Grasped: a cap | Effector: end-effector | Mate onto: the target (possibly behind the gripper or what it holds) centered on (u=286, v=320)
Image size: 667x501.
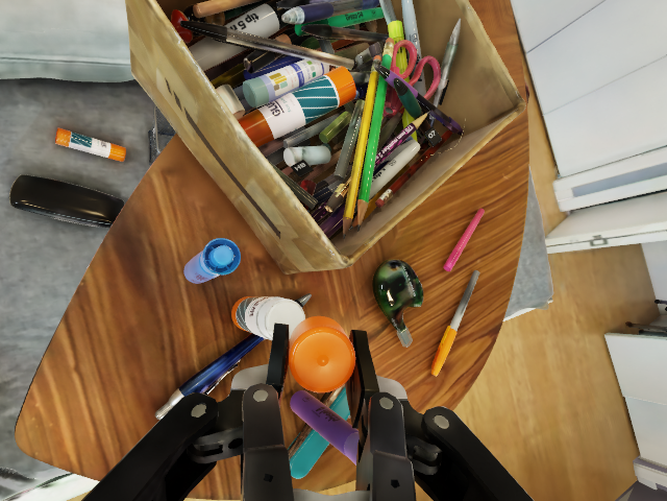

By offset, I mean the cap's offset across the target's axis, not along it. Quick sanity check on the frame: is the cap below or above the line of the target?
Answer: Below
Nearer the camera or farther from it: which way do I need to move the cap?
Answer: Nearer the camera.
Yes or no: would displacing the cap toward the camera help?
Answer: Yes
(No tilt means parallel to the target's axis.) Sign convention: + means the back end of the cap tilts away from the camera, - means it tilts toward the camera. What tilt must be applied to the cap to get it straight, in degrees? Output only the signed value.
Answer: +16
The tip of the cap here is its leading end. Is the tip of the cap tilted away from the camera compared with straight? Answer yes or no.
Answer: yes
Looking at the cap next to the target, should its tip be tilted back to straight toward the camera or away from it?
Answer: Its tip should be tilted back toward the camera.
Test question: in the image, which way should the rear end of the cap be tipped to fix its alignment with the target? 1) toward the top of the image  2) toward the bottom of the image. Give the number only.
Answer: 1
